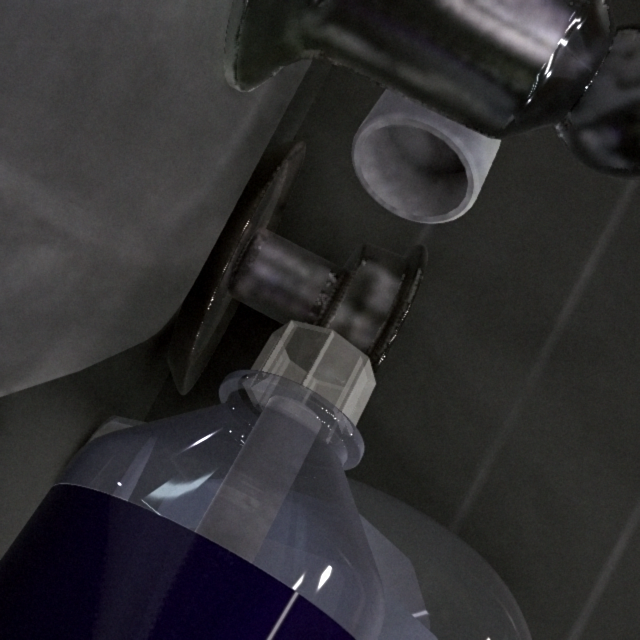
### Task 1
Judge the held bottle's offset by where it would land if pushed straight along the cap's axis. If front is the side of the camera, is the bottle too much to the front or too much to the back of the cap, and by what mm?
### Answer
Too much to the back, 10.6 mm.
